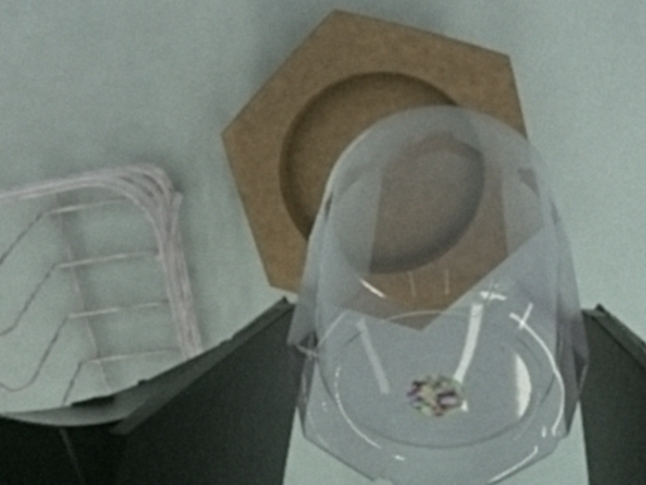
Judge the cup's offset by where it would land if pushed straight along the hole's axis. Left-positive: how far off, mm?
-26.6 mm

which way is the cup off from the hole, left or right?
right

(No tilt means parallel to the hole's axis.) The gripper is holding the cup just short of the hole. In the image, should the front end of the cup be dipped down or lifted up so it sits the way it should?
down

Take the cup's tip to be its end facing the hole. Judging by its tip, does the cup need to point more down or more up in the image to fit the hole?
down

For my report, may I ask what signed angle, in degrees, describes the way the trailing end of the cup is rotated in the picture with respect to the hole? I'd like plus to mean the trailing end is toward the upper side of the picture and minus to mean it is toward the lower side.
-13°

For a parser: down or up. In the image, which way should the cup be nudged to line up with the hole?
up
